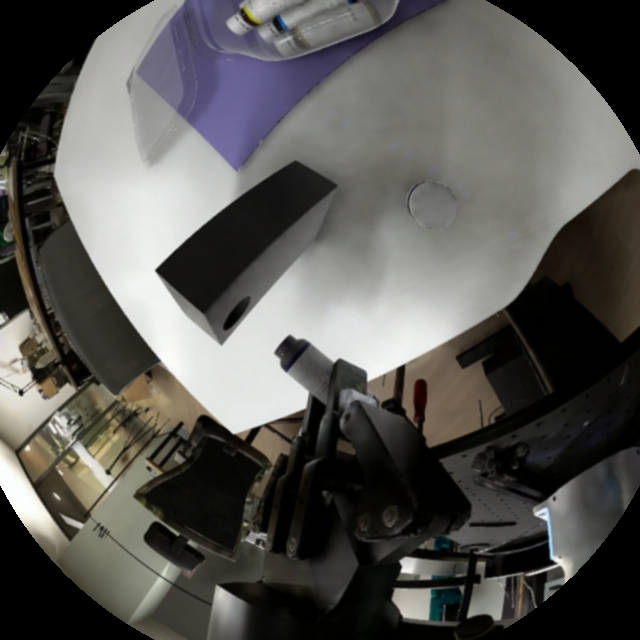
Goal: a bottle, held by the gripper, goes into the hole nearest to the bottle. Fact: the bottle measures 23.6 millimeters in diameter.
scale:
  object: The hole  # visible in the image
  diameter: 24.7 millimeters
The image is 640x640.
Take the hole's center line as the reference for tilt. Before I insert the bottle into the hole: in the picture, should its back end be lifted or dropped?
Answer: Lifted

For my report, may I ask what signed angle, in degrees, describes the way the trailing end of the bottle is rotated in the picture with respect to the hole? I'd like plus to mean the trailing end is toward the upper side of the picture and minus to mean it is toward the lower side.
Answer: -4°

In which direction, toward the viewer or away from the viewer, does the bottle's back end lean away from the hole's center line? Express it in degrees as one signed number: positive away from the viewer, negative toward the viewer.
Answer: -5

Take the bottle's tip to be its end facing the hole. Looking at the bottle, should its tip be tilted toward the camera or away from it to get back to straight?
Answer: toward

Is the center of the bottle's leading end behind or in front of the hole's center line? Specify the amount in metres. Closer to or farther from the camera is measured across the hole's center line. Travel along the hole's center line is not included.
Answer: Unclear from this view: somewhere between 0.006 m behind and 0.016 m behind. I'd look again from closer, or from another side.

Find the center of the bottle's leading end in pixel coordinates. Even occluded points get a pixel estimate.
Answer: (282, 344)

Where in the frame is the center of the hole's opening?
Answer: (237, 313)

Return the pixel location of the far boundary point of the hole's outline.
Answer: (241, 316)

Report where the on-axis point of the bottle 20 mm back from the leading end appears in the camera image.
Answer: (307, 365)

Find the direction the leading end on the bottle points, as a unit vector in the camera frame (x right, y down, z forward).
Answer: [-0.77, -0.64, 0.07]

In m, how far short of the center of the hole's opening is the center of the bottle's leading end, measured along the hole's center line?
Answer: 0.031 m

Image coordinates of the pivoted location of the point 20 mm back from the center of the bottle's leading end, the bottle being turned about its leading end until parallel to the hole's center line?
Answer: (308, 363)

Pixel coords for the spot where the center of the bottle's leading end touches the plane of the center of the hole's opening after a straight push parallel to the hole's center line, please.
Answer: (243, 314)
